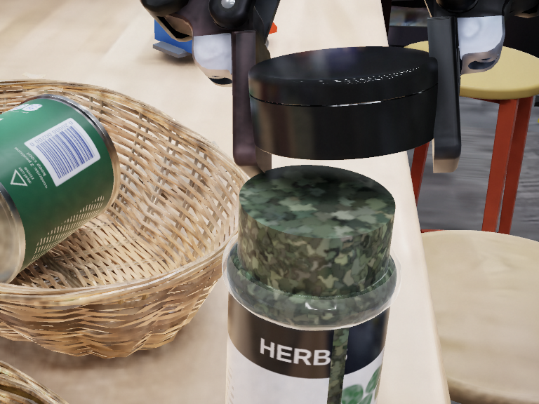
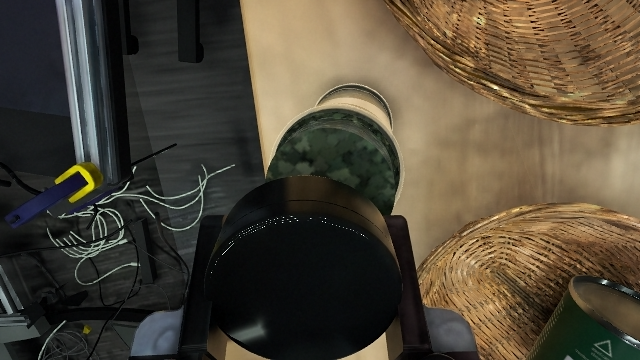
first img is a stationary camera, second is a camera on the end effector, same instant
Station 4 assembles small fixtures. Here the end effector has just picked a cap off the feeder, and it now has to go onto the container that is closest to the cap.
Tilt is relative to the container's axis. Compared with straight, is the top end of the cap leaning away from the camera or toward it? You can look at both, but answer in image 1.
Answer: Away
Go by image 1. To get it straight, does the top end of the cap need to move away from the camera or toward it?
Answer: Toward
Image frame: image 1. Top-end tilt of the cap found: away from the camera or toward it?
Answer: The top end is tilted 8° away from the camera.
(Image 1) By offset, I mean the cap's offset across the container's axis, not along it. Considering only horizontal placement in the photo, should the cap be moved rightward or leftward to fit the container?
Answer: It should be moved leftward.
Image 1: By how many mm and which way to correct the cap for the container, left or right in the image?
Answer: 6.0 mm left
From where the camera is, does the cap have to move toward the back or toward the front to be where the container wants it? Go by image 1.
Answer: front
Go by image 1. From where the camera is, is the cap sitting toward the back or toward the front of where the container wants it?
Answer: back
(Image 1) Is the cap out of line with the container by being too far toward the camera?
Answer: No
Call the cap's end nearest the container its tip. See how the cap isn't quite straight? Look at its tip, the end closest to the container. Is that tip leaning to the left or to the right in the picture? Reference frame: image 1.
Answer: Right
